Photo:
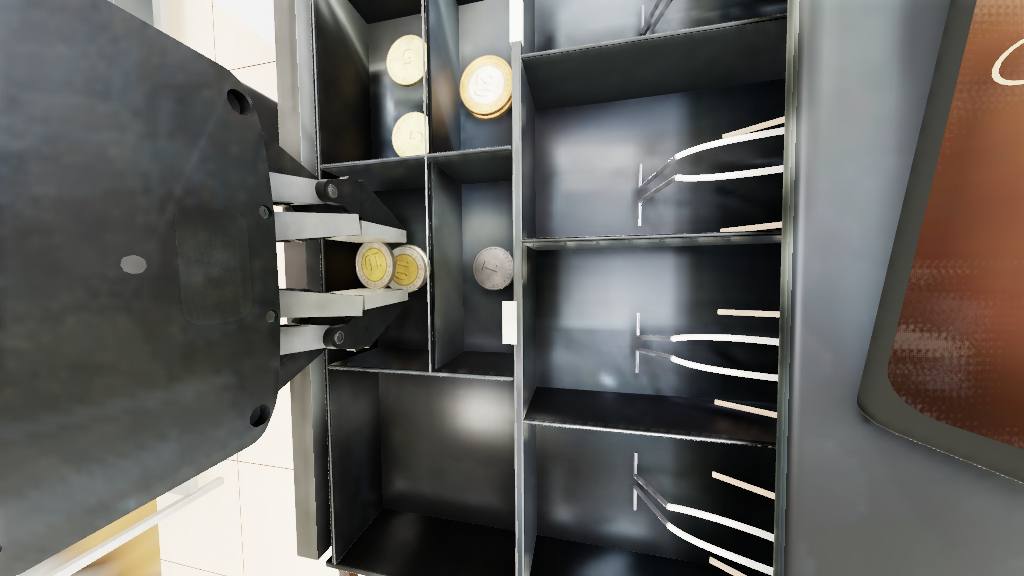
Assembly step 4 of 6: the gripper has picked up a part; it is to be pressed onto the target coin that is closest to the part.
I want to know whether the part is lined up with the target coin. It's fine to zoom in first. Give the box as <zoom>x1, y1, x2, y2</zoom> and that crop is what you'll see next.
<zoom>340, 210, 450, 320</zoom>
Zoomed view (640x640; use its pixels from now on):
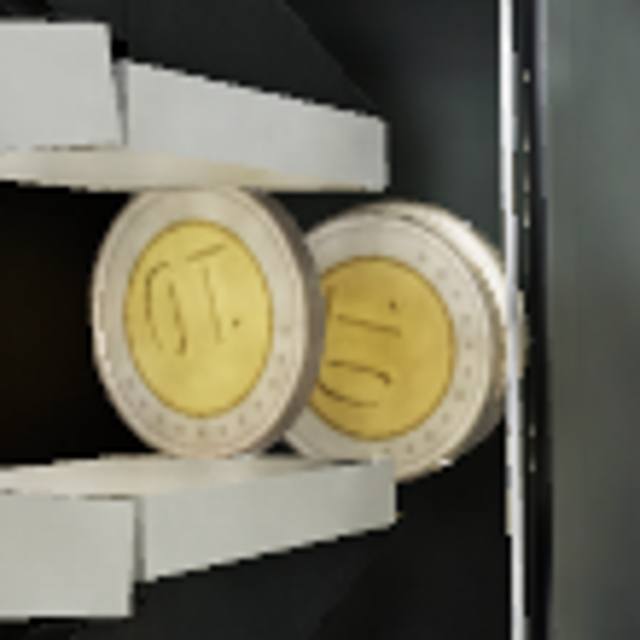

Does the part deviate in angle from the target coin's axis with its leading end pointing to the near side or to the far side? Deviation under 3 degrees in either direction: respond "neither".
Near side

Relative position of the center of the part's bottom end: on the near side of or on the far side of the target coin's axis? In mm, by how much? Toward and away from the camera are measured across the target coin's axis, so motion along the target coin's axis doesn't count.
Far side, 8.9 mm
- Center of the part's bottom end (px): (212, 319)
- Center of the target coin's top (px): (370, 348)
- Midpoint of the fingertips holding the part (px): (250, 324)
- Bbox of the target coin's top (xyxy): [251, 211, 496, 484]
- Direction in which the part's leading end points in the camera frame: [0.38, -0.07, 0.92]
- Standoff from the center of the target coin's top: 11.8 mm
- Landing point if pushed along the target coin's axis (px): (290, 322)
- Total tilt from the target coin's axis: 10.2 degrees
